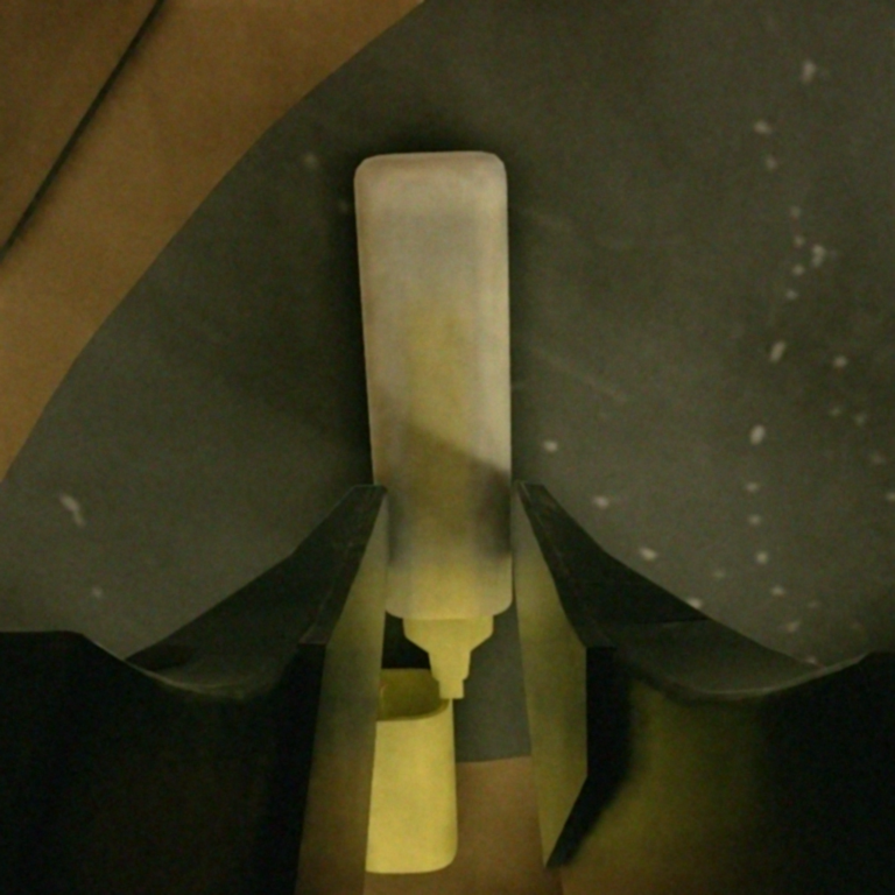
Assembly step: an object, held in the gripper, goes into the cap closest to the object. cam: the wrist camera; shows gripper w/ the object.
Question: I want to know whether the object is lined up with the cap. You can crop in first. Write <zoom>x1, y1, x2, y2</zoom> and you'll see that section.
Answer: <zoom>280, 420, 670, 810</zoom>
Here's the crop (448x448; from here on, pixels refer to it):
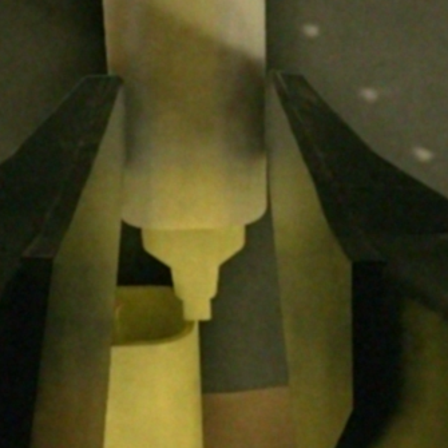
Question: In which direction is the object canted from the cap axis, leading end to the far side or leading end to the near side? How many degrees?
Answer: near side, 1 deg
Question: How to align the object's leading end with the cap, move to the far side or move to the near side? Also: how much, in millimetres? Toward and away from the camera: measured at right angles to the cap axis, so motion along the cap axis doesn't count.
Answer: far side, 4 mm
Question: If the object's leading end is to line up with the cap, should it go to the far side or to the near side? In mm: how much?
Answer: far side, 4 mm
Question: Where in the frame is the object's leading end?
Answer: [197, 317]
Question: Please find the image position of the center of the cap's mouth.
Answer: [128, 314]
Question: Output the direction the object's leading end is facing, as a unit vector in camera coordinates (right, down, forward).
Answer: [0.03, 0.92, 0.39]
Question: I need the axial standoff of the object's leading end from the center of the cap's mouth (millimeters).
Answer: 1 mm
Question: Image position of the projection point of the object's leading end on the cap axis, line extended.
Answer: [127, 308]
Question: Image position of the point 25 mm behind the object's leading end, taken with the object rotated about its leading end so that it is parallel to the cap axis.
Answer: [190, 192]
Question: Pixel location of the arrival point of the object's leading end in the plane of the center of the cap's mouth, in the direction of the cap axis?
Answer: [197, 323]
